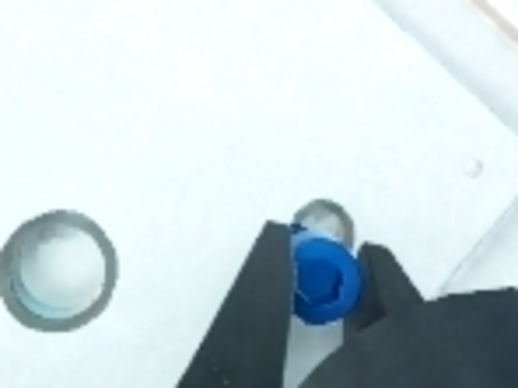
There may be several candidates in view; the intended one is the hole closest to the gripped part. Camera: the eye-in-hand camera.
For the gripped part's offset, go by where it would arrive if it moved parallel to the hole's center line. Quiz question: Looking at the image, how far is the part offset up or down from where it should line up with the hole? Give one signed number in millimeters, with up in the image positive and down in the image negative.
-1.2 mm
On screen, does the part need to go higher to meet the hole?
Yes
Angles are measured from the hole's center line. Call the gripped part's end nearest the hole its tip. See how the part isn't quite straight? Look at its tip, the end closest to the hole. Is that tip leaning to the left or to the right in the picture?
Left
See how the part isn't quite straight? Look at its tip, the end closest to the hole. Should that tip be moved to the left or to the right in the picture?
Right
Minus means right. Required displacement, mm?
-5.8 mm
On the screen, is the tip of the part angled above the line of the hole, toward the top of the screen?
No
